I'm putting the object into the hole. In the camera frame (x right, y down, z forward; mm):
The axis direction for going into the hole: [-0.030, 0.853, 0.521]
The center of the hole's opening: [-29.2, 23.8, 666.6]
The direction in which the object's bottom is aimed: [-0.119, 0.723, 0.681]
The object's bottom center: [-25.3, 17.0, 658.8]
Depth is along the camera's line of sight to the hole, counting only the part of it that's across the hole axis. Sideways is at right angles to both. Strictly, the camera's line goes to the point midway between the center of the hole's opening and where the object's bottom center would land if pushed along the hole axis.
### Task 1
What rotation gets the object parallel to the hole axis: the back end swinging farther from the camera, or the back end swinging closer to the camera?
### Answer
Farther
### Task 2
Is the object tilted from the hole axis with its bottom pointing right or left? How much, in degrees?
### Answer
Left, 5°
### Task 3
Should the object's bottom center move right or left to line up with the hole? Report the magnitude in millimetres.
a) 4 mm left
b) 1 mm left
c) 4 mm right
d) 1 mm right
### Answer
a
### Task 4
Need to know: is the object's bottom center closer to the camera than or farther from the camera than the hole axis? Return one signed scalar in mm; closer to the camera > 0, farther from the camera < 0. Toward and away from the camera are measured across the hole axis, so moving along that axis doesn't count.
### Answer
3
